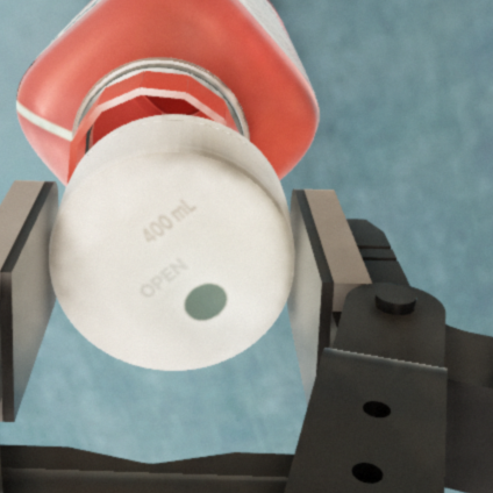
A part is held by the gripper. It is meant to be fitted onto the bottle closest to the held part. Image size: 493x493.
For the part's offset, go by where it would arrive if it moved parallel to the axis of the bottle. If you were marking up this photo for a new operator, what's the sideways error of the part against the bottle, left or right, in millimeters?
Right, 5.0 mm
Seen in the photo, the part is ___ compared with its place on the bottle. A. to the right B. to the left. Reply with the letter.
A
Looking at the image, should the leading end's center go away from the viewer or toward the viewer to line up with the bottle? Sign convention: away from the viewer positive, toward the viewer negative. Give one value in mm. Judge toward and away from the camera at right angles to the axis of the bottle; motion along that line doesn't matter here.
-2.8
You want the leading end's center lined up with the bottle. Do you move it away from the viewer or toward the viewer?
Toward
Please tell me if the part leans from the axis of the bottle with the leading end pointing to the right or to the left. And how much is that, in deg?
1 degree left
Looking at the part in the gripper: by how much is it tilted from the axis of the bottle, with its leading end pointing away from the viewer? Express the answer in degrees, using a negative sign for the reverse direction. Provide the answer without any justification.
-3
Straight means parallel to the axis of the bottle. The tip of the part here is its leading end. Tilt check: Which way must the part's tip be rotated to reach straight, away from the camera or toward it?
The tip must be rotated 3° away from the camera.
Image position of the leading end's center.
(174, 219)
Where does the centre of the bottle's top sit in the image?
(154, 173)
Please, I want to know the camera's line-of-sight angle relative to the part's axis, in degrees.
26
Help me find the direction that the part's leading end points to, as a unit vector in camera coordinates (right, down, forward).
[0.02, -0.27, 0.96]
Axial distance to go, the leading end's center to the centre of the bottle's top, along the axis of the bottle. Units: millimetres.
14.8 mm
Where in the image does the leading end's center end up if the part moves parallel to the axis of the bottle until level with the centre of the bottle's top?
(177, 190)
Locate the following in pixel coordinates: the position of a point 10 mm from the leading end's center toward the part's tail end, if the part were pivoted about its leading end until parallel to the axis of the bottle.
(172, 242)
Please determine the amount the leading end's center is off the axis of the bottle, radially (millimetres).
5.7
